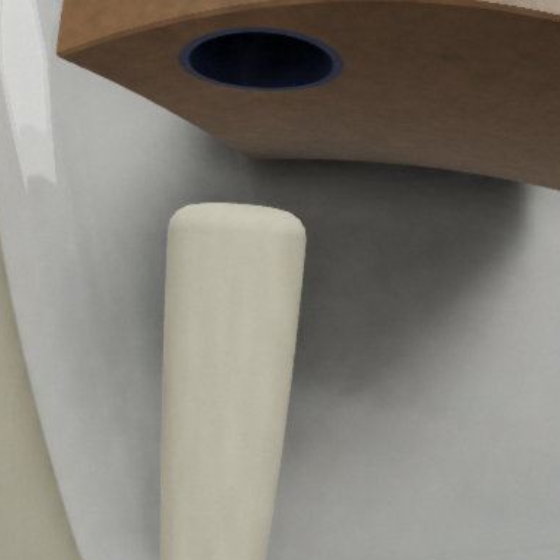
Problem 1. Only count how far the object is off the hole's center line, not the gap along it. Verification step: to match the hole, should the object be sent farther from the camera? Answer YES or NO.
YES
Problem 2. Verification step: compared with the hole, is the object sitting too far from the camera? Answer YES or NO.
NO
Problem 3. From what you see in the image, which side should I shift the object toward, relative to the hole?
The right
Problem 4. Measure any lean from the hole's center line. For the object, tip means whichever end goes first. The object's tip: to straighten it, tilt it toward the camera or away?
Away, by 4°.
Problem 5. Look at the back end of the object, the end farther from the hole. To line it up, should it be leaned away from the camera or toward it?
Toward it
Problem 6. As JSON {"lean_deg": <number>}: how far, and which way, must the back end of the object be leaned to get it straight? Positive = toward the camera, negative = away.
{"lean_deg": 4}
